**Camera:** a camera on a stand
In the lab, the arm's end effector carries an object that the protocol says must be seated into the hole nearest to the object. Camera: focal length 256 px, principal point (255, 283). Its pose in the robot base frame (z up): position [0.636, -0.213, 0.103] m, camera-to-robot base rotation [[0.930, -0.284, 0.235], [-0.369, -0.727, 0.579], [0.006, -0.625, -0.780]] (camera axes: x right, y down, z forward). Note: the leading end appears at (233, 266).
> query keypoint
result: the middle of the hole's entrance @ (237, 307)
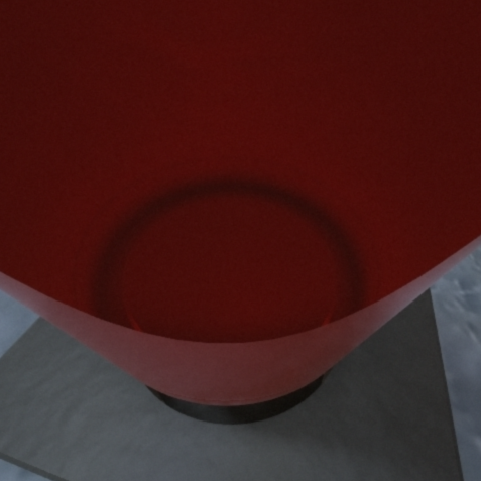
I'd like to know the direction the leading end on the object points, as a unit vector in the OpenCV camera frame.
[-0.06, 0.53, 0.84]

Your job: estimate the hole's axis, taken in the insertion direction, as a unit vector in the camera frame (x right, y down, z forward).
[-0.01, 0.63, 0.78]

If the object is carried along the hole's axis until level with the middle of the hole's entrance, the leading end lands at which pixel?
(237, 309)

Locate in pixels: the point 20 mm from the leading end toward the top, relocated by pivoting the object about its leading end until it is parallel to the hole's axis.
(227, 198)

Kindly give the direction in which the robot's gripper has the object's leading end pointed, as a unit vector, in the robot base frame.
[-0.01, 0.13, -0.99]

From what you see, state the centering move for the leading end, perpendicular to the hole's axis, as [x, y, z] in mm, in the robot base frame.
[0.3, 0.9, 0.0]

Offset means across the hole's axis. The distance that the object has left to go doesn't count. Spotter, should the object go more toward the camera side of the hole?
No

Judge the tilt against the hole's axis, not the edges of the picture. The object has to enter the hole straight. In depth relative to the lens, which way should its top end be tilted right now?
Away from the lens

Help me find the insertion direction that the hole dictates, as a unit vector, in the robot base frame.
[0.00, 0.00, -1.00]
